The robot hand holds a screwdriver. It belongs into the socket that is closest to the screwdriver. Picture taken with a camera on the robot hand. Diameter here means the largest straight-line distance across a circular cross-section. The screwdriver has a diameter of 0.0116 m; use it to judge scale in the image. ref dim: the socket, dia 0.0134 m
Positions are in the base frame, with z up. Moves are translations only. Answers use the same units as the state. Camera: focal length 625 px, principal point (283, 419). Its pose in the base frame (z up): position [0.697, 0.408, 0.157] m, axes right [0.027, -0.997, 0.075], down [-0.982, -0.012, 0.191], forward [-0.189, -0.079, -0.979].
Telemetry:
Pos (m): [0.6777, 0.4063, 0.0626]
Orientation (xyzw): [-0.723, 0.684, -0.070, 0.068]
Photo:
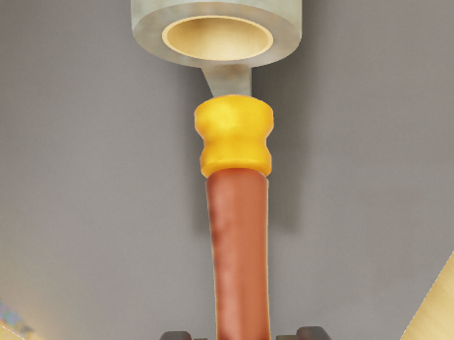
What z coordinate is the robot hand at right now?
0.0626 m
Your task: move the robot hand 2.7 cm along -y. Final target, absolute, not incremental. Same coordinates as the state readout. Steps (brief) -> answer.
Now at [0.6777, 0.4063, 0.0626]
Move by [0.0000, -0.0270, 0.0000]
x: 0.6777 + 0.0000 = 0.6777
y: 0.4063 - 0.0270 = 0.3793
z: 0.0626 + 0.0000 = 0.0626
Answer: [0.6777, 0.3793, 0.0626]
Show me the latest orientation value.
[-0.723, 0.684, -0.070, 0.068]
